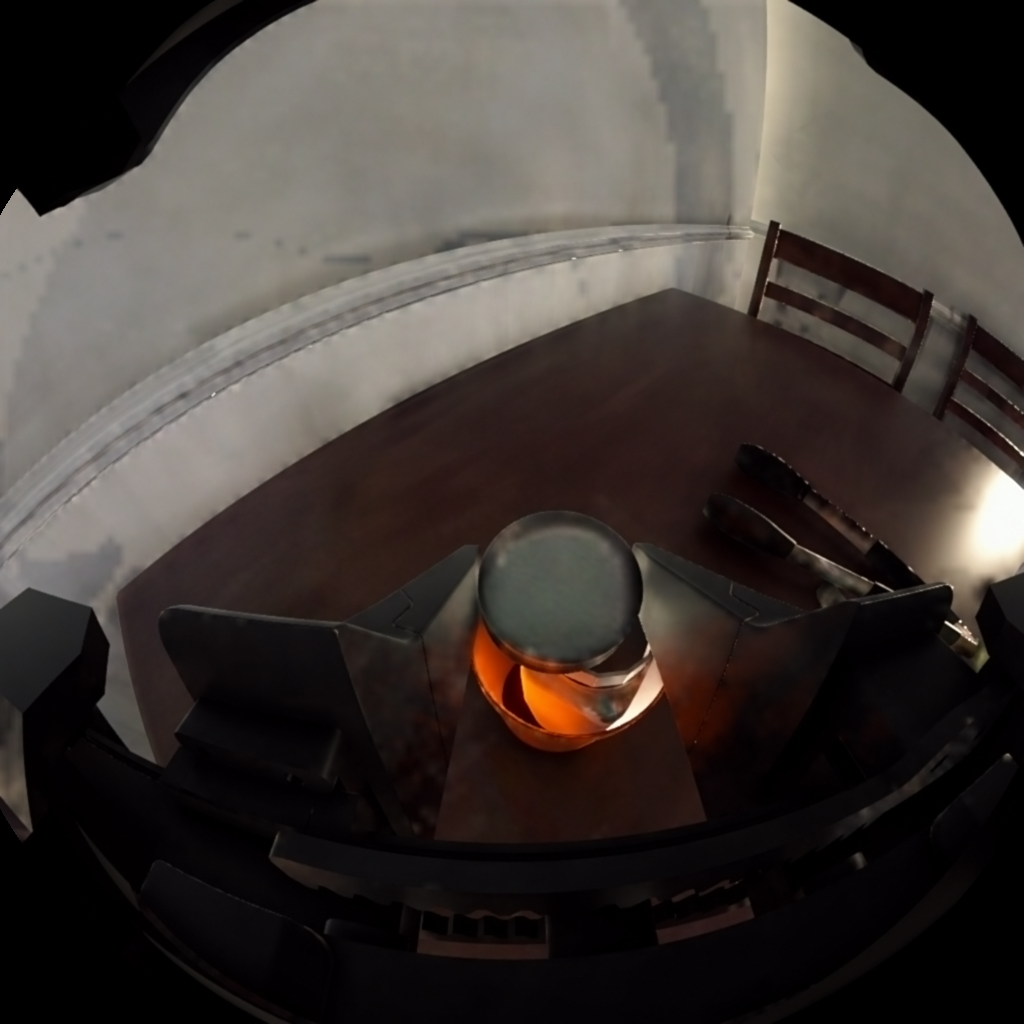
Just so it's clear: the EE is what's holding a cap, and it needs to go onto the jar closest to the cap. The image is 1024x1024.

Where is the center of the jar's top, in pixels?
(604, 623)
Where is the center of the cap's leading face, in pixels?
(557, 598)
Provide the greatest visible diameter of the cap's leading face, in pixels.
153 px
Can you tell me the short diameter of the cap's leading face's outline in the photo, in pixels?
141 px
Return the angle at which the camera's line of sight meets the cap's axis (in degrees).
22°
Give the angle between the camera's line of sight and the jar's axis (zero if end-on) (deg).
28°
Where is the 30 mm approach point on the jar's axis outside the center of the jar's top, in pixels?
(624, 569)
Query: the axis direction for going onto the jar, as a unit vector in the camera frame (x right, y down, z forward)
[0.02, 0.67, 0.74]
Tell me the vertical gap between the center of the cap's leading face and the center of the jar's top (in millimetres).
16 mm
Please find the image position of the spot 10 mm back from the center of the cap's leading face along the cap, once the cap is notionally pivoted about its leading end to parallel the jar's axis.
(560, 579)
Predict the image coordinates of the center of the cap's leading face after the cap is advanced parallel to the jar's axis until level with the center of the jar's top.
(553, 625)
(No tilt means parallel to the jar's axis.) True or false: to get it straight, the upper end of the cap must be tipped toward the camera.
False
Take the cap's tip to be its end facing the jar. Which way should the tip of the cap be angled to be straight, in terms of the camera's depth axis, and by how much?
Toward the camera, 8°
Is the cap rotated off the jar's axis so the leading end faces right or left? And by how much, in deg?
left, 3°
